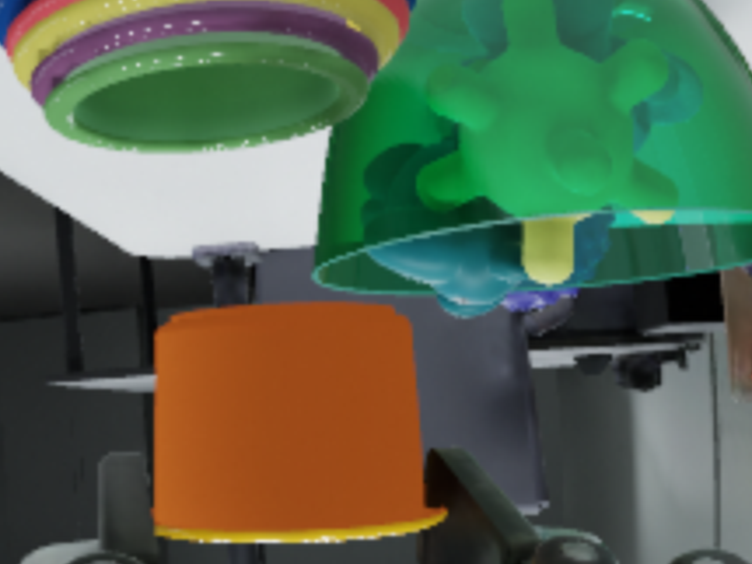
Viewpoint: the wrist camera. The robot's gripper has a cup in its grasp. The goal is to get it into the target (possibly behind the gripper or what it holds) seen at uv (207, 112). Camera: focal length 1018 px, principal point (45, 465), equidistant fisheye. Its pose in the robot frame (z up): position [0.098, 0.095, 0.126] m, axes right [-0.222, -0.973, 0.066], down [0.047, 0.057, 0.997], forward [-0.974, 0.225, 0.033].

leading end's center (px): (282, 313)
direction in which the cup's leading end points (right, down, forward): [-0.04, -1.00, -0.06]
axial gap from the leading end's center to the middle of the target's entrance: 35.1 mm
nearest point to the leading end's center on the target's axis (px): (226, 317)
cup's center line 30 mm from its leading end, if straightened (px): (294, 497)
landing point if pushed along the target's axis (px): (262, 107)
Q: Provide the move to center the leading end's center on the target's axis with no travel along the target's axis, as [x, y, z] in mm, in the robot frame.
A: [-0.3, 9.3, 0.0]
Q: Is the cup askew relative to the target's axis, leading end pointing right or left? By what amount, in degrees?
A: right, 2°
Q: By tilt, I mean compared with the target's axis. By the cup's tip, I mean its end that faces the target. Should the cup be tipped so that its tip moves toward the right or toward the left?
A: Its tip should move toward the left.
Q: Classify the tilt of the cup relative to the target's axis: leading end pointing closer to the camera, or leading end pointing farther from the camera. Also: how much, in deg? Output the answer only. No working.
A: closer, 1°
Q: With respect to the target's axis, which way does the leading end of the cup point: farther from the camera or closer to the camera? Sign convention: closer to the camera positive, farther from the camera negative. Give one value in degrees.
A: 1
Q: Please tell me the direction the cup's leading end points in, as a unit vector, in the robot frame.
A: [0.02, -0.03, -1.00]
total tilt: 2°
